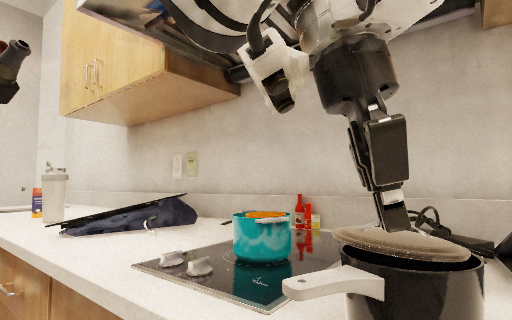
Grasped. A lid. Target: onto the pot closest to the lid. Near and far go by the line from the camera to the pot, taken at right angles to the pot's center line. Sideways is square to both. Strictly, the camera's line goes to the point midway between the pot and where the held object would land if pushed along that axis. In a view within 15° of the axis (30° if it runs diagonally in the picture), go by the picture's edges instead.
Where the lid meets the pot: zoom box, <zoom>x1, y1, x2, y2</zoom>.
<zoom>232, 40, 512, 320</zoom>
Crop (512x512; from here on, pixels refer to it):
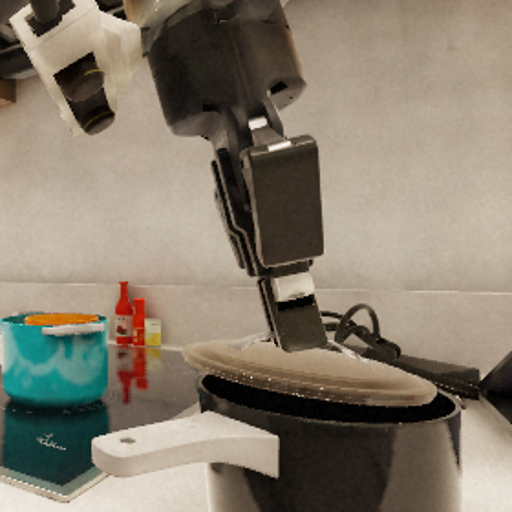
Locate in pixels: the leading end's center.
(296, 373)
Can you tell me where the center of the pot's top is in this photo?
(315, 388)
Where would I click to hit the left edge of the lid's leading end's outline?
(185, 355)
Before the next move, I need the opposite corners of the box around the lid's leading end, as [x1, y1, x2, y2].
[183, 350, 432, 406]
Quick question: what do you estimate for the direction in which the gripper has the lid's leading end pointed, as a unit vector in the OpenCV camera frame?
[-0.08, 0.99, -0.07]
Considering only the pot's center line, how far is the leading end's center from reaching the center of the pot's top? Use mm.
7.2 mm
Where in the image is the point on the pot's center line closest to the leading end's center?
(314, 373)
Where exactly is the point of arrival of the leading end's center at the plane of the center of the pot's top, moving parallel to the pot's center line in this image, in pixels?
(297, 387)
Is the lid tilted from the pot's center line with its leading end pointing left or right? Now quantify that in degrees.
Left, 5°
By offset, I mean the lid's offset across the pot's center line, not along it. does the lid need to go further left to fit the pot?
no
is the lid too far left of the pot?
yes
